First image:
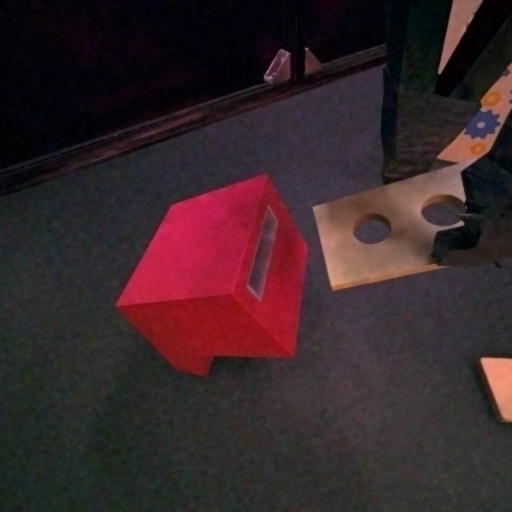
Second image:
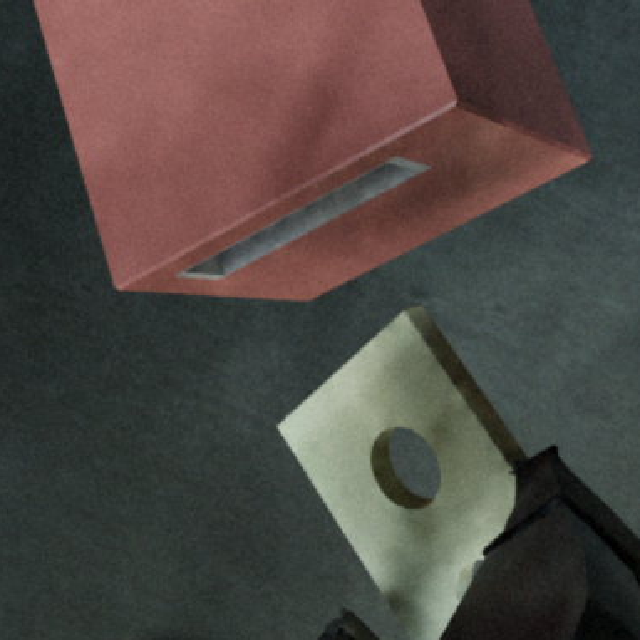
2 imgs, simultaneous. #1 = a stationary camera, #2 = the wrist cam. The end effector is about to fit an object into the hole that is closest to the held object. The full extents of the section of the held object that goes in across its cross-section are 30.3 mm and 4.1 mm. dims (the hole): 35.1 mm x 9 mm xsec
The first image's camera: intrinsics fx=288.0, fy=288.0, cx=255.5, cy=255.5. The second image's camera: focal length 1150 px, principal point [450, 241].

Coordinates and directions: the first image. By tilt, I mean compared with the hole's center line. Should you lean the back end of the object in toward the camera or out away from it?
toward

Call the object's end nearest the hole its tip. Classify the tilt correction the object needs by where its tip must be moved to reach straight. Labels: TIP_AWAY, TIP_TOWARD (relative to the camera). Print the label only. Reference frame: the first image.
TIP_AWAY

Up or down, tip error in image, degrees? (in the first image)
Down 4°

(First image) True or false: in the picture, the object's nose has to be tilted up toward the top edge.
True

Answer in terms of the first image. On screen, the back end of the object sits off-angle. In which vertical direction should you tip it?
Down

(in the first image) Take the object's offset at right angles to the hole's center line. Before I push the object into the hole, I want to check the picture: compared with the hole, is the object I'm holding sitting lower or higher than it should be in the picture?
lower
